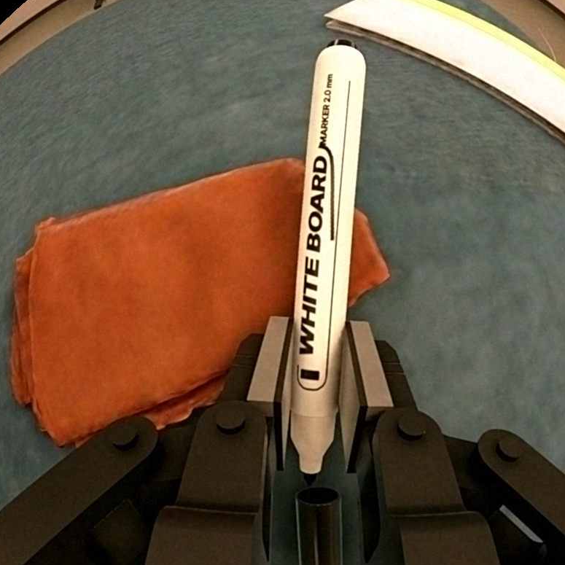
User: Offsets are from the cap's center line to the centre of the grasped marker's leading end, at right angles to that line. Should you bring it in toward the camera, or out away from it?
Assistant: Out away from it
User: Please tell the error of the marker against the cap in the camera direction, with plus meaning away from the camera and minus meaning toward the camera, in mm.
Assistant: -2.1 mm
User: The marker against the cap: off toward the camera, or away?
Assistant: toward the camera
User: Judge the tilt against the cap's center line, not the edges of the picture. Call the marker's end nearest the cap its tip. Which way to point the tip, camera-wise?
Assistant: Toward the camera.
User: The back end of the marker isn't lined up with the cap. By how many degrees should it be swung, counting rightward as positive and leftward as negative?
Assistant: -4.4°
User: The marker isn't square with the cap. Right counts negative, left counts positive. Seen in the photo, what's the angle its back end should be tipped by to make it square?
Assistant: 4.4°
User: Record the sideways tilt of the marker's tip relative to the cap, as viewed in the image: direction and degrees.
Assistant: Left, 4.4°
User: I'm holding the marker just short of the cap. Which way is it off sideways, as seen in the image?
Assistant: Left.
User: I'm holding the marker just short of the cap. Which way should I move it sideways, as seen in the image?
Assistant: Right.
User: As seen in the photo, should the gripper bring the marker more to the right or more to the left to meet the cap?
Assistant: It should bring it more to the right.
